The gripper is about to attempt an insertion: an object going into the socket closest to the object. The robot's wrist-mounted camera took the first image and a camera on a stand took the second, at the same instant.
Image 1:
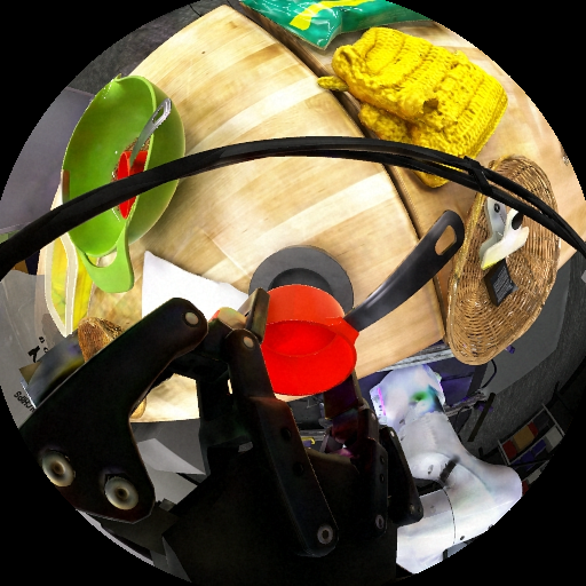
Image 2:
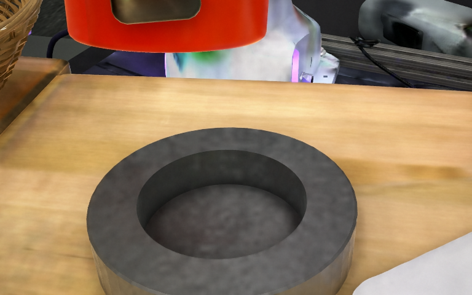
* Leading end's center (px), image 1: (296, 325)
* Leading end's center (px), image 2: (169, 35)
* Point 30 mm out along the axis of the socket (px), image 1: (295, 315)
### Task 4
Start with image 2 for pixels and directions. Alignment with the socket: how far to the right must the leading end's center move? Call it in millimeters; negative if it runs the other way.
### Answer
13.3
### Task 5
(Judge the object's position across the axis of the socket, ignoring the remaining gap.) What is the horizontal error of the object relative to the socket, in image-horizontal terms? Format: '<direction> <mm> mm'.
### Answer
left 13.3 mm
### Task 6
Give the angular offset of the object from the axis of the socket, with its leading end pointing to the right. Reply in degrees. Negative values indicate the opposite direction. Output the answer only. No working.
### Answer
-4.3
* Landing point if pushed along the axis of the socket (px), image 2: (187, 207)
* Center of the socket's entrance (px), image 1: (299, 301)
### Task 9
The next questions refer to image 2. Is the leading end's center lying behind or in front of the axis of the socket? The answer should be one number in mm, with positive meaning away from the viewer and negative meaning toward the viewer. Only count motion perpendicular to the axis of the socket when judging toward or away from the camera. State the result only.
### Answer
-4.0
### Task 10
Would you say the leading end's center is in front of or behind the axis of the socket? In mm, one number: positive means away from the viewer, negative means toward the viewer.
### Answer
-4.0
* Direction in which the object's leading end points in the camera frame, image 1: [0.02, -0.54, 0.84]
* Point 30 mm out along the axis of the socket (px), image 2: (217, 131)
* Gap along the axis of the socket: 69.2 mm
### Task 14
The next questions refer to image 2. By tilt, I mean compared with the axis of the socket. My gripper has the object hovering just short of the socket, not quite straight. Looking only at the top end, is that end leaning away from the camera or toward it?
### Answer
Away from the camera.
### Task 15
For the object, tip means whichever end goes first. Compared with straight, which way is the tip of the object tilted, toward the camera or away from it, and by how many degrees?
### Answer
Toward the camera, 14.1°
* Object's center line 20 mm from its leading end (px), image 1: (296, 349)
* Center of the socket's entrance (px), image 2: (221, 198)
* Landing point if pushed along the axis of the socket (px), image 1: (306, 289)
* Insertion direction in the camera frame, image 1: [0.15, -0.34, 0.93]
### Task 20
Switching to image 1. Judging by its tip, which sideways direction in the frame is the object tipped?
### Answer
Left
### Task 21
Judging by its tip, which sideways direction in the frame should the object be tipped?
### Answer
Right
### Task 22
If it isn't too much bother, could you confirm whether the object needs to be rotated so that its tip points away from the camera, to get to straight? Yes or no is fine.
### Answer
Yes
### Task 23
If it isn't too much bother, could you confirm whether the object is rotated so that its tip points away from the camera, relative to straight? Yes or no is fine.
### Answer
No
